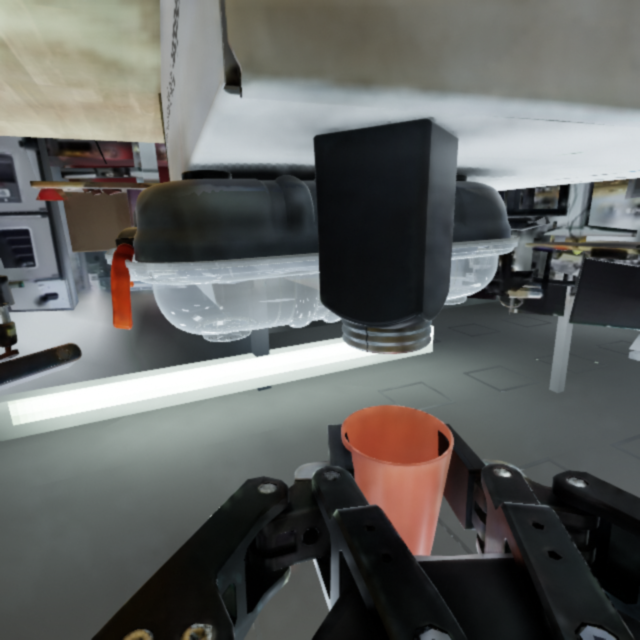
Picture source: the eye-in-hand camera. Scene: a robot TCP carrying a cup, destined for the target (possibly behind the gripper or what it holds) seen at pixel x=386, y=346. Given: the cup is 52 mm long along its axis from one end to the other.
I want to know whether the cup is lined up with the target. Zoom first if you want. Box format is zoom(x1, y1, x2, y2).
zoom(270, 330, 560, 620)
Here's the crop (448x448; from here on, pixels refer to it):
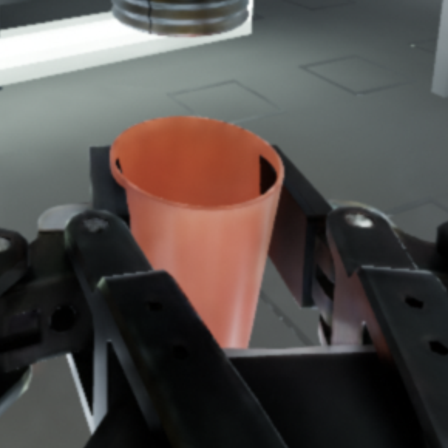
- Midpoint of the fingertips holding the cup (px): [180, 178]
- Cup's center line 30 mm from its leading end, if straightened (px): [192, 262]
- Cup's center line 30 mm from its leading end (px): [190, 262]

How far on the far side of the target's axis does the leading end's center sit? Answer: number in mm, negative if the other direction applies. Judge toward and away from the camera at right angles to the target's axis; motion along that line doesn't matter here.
-2.0

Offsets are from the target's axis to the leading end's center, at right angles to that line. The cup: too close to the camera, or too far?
Too close
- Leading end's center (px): [194, 154]
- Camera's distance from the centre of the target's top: 14.1 cm
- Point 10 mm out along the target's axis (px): [179, 66]

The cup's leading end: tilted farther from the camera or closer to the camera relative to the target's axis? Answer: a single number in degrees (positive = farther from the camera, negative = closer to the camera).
0
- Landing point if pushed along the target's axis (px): [197, 29]
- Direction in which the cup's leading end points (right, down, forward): [-0.01, -0.97, -0.25]

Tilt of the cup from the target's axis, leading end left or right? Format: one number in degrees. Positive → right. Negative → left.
1
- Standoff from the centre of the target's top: 31.2 mm
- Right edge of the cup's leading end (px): [285, 161]
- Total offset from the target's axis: 4.5 mm
